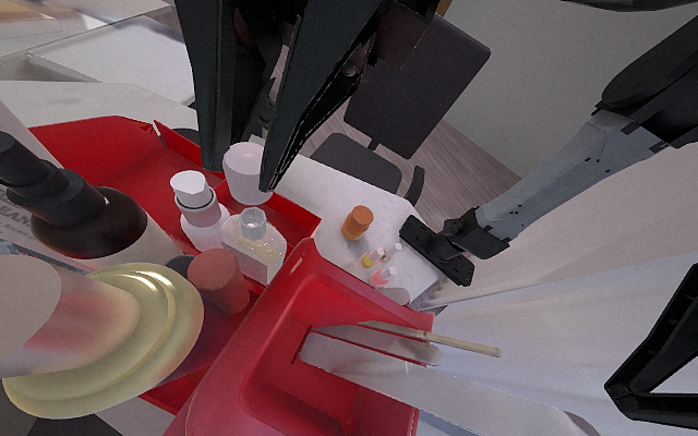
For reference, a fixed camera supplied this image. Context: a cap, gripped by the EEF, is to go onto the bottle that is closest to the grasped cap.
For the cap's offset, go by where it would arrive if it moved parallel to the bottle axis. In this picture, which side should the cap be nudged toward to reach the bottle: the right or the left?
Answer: It should be nudged toward the left.

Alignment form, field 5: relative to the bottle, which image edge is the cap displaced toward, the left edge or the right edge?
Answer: Right edge

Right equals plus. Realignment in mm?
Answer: -1.0 mm
